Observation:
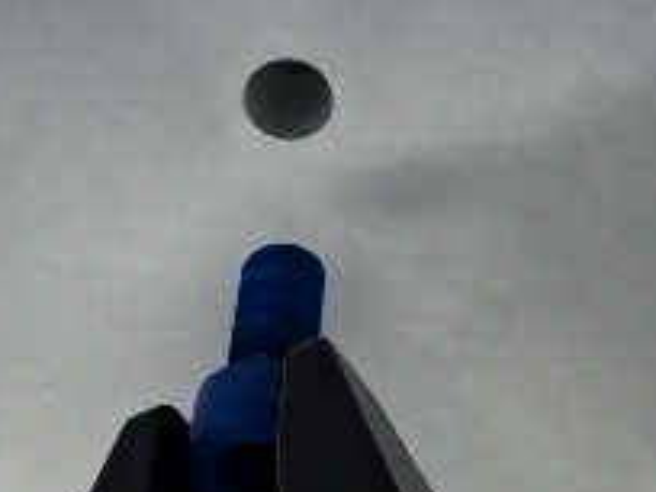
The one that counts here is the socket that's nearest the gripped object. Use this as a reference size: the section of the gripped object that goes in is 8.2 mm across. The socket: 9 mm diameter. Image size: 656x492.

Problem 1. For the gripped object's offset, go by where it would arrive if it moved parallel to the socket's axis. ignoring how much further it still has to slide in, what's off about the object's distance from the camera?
it's too far

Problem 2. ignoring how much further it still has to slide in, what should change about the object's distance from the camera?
make it closer

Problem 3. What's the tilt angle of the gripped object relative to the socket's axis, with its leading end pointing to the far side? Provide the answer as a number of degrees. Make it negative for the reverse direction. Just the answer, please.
-3.1

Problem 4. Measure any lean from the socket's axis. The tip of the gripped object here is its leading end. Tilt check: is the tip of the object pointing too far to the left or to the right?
left

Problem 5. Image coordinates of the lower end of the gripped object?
(283, 273)

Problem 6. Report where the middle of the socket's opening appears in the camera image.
(288, 100)

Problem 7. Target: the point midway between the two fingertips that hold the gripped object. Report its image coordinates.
(248, 414)

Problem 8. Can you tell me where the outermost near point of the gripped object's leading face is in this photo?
(290, 239)

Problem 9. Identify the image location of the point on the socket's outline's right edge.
(332, 108)

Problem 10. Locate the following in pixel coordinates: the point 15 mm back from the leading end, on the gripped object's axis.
(271, 372)

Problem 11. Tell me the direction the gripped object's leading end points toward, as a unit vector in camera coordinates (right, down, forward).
[0.12, -0.65, 0.75]

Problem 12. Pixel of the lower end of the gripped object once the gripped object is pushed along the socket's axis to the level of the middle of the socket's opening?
(297, 195)

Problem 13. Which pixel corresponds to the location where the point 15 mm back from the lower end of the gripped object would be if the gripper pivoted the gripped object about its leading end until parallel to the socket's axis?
(267, 365)

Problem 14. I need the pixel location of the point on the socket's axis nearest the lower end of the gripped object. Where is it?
(273, 175)
